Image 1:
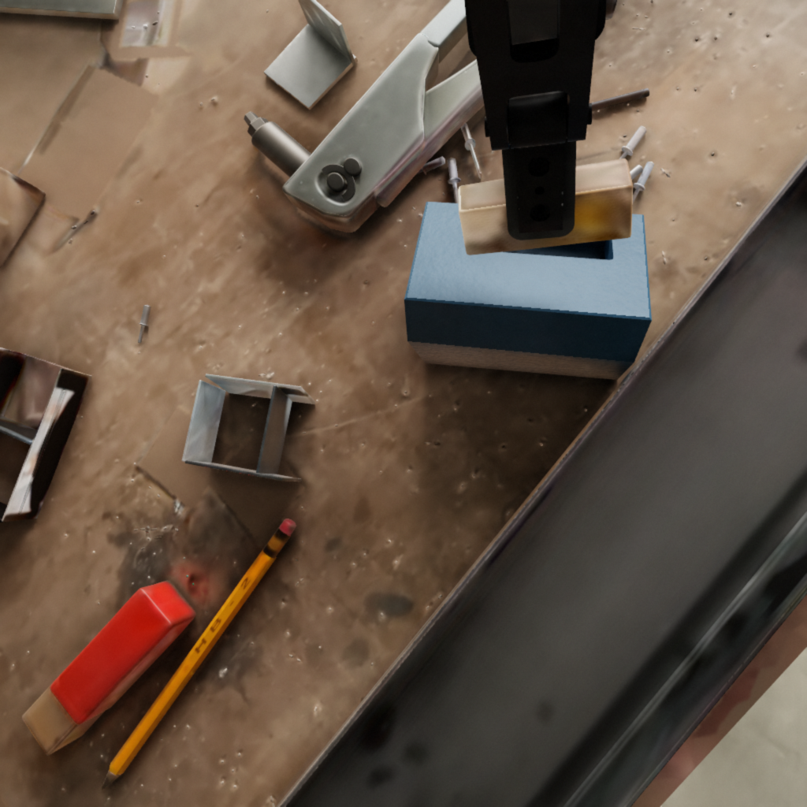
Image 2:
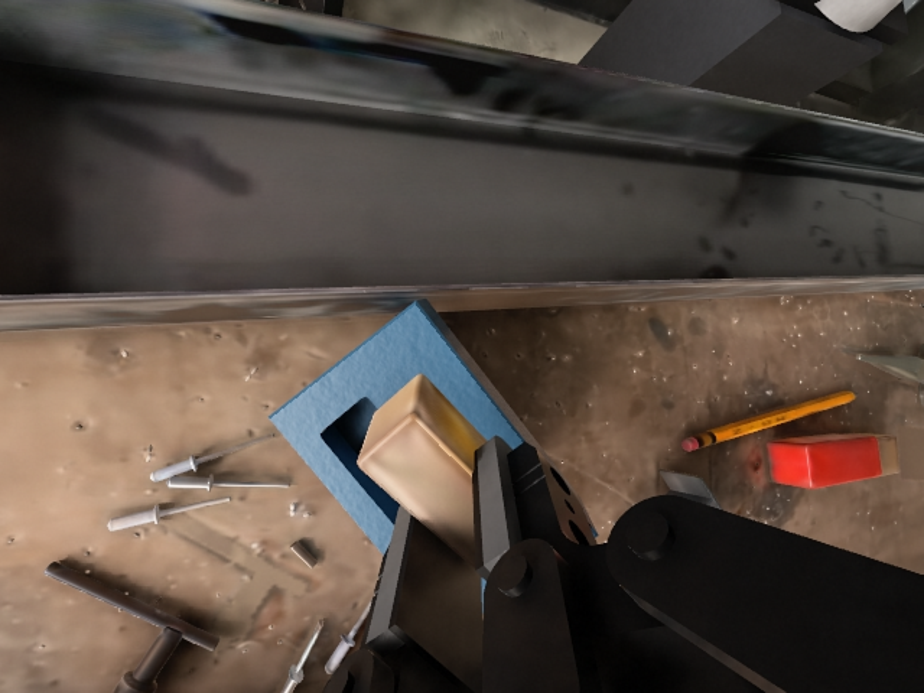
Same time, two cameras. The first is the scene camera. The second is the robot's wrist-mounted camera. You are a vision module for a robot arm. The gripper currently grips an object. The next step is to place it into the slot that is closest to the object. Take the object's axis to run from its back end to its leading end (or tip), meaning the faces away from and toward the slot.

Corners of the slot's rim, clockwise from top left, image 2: (316, 433), (366, 395), (484, 541), (435, 576)
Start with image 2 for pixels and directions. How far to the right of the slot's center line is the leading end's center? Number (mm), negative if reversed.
19
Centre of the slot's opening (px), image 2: (401, 488)
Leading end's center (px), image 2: (473, 470)
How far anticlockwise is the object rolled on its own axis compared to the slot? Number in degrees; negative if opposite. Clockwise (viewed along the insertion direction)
2
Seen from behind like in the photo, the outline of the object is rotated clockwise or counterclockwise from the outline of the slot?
counterclockwise
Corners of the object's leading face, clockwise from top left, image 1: (467, 230), (626, 210), (631, 238), (463, 257)
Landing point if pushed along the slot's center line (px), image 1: (534, 288)
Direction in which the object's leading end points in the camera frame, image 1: [0.24, 0.64, 0.73]
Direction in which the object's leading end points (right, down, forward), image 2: [-0.02, -0.34, 0.94]
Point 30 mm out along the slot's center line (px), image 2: (381, 540)
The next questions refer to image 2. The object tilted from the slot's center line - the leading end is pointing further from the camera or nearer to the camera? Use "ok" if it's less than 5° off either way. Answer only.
Nearer
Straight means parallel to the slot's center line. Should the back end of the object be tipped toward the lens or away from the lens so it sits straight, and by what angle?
Toward the lens, 11°
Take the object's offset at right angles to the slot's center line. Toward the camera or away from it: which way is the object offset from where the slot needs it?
Toward
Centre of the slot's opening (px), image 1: (538, 238)
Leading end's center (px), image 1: (544, 234)
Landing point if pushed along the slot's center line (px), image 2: (474, 434)
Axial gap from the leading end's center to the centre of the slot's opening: 28 mm
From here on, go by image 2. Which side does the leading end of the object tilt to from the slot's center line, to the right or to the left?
Left
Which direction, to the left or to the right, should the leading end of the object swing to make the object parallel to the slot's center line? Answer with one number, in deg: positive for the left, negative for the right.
-6
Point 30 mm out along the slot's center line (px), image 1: (547, 178)
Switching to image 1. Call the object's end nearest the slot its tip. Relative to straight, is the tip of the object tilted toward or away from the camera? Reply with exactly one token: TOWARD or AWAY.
TOWARD
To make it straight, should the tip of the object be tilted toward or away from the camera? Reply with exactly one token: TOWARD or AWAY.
AWAY
